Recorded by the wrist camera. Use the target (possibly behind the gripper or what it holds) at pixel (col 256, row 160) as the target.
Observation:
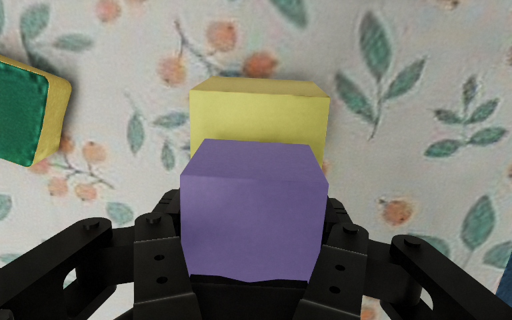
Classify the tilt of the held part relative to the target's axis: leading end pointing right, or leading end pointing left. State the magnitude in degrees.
left, 0.8 deg

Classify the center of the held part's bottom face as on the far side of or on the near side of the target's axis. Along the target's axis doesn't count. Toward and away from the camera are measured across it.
far side

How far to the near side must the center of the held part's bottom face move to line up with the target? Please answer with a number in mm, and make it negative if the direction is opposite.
+10.8

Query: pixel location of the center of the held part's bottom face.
(253, 189)

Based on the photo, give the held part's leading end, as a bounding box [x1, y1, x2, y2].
[203, 138, 309, 237]

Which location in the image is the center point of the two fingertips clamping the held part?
(253, 206)

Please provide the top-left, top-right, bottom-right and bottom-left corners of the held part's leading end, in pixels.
(204, 138), (309, 144), (299, 237), (203, 231)

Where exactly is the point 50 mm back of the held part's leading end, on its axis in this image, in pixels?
(250, 244)

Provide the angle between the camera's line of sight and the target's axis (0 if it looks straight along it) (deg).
19.6 deg

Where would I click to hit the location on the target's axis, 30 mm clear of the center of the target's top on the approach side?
(253, 182)

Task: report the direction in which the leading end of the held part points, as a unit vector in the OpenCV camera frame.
[0.02, -0.31, 0.95]

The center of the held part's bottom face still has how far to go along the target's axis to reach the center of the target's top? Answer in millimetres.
14.2 mm

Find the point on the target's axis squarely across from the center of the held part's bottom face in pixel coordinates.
(255, 169)

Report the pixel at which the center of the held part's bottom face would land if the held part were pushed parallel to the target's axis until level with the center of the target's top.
(255, 178)

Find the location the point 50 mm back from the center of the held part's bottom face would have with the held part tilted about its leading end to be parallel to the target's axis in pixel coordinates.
(248, 248)
